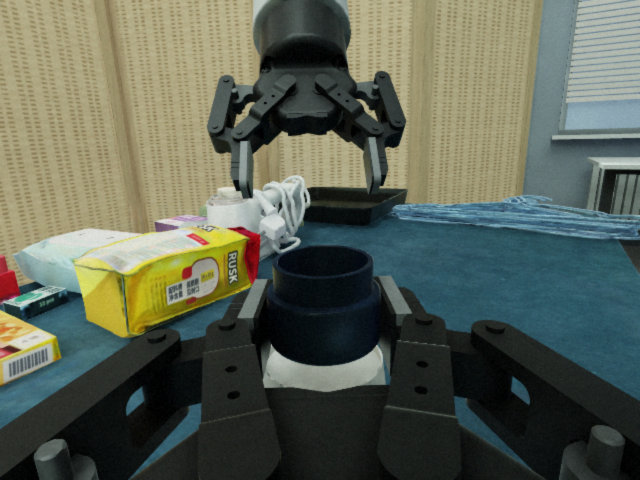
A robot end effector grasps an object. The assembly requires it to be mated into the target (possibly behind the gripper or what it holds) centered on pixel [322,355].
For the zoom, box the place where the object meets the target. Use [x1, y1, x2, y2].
[170, 160, 490, 480]
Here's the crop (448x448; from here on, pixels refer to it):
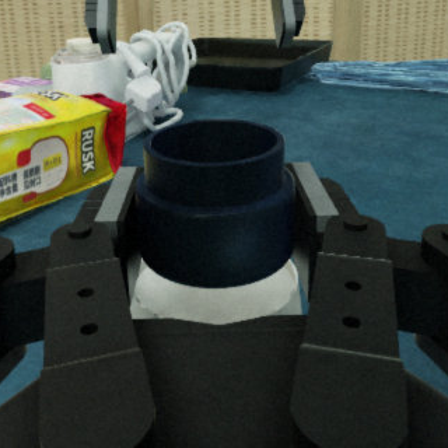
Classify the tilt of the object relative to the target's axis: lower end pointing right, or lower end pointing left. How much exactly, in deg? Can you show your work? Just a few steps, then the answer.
Lower end at (216, 247)
30 mm back along its center line: (213, 142)
If it were straight, that would be at (213, 142)
The difference has a component of 0.2 px right
At about 3.9 px/mm, that's 0.2 / 3.9 = 0.1 mm
Its upper end leans asin(0.1 / 30) = 0° that way
Answer: 0°
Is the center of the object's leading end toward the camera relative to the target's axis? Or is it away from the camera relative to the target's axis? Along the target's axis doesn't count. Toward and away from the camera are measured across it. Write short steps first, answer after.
Lower end at (216, 247), target at (213, 274)
Gap along the axis ≈ 21.5 mm
Pushed straight in, it lands at (218, 315)
Its miss has a component of 41.2 px toward the camera
Scale that way ≈ 1.95 px/mm
Offset = 41.2 / 1.95 = 21.1 mm
Answer: Toward
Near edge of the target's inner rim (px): (215, 326)
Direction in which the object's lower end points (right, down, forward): [0.03, 0.96, 0.28]
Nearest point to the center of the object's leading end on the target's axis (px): (211, 212)
